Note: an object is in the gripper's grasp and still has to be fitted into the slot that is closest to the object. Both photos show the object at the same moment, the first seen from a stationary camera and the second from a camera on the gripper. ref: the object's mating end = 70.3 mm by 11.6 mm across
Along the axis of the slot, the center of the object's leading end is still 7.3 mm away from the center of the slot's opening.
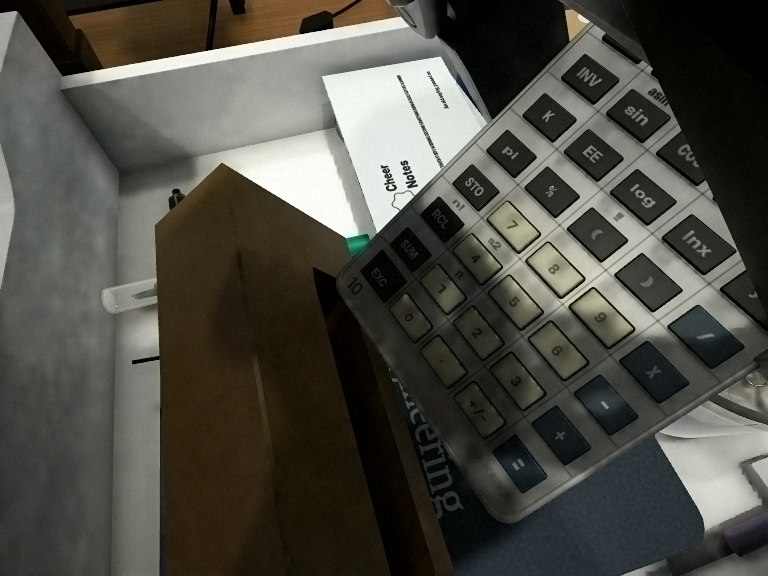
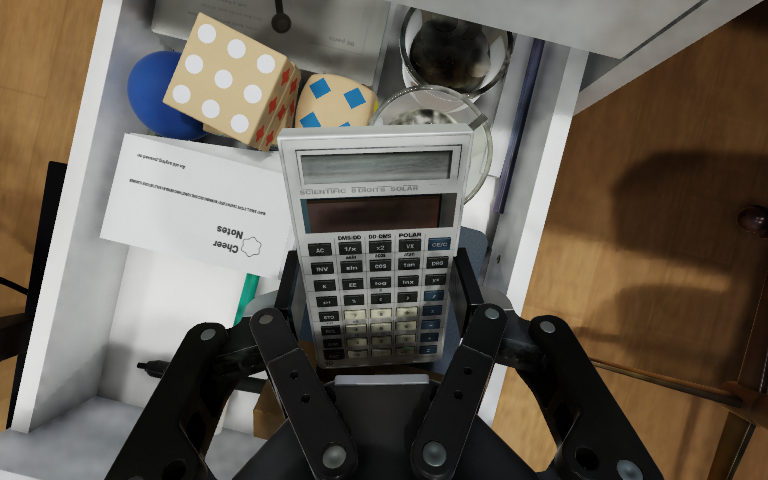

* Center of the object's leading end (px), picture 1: [412, 387]
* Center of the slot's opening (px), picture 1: [366, 403]
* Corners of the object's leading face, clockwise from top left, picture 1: [331, 284], [352, 288], [507, 508], [497, 527]
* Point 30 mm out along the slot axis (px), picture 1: [478, 345]
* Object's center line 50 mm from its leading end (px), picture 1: [579, 250]
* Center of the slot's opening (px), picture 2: [377, 382]
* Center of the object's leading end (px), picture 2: [380, 357]
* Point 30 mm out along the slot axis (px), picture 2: [388, 350]
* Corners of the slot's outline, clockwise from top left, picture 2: [318, 355], [441, 385], [441, 410], [310, 378]
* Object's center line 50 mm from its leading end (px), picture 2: [378, 296]
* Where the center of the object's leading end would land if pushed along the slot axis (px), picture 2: [377, 365]
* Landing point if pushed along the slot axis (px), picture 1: [389, 399]
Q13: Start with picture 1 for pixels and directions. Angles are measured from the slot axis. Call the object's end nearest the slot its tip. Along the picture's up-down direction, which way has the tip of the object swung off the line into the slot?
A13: Downward
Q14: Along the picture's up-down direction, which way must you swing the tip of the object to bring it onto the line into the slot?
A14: Upward
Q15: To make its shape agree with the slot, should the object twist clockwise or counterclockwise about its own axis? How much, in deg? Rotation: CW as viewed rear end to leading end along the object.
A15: Clockwise, 12 degrees
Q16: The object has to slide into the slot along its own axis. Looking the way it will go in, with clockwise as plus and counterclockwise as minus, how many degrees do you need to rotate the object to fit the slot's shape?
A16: +12°
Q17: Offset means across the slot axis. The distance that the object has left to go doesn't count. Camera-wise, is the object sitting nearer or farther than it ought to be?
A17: farther
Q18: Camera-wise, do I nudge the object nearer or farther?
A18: nearer
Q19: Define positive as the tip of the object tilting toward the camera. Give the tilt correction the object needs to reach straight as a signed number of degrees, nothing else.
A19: -2
